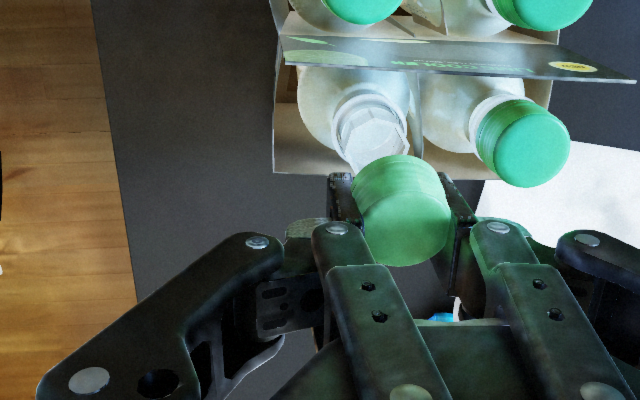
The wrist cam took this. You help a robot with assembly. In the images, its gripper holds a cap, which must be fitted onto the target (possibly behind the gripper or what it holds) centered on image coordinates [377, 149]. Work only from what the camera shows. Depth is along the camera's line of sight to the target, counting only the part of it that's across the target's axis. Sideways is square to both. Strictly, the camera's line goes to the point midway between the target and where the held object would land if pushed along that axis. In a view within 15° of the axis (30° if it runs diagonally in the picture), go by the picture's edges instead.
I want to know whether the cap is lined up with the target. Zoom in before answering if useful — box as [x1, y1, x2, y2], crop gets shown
[280, 100, 480, 300]
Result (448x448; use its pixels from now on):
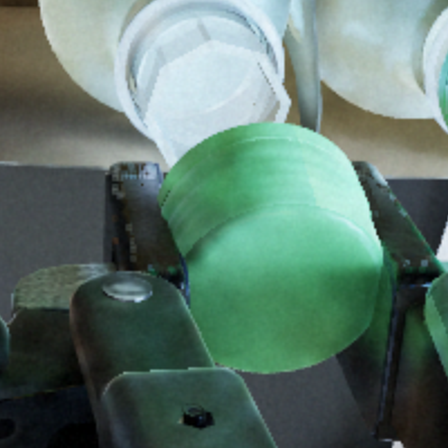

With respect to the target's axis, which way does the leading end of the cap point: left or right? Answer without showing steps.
Right

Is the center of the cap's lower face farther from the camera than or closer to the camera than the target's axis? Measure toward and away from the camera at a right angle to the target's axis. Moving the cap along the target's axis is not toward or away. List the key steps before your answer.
Leading end at (256, 210), target at (217, 111)
Gap along the axis ≈ 23.3 mm
Pushed straight on, it lands at (228, 146)
Its miss has a component of 36.7 px farther from the camera
Scale that way ≈ 6.58 px/mm
Offset = 36.7 / 6.58 = 5.6 mm
=> Farther

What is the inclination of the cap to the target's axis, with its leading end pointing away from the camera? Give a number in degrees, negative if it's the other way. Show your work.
Leading end at (256, 210)
10 mm back along its center line: (269, 257)
If it were straight, that would be at (271, 243)
The difference has a component of 13.6 px farther from the camera
At about 7.52 px/mm, that's 13.6 / 7.52 = 1.8 mm
Its back end leans asin(1.8 / 10) = 10° that way, so its leading end points closer to the camera
=> -10

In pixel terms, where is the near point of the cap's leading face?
(219, 130)

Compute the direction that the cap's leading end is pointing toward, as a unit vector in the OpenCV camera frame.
[-0.04, -0.58, 0.82]

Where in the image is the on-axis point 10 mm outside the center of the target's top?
(228, 135)

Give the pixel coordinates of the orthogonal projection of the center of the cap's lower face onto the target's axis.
(244, 171)
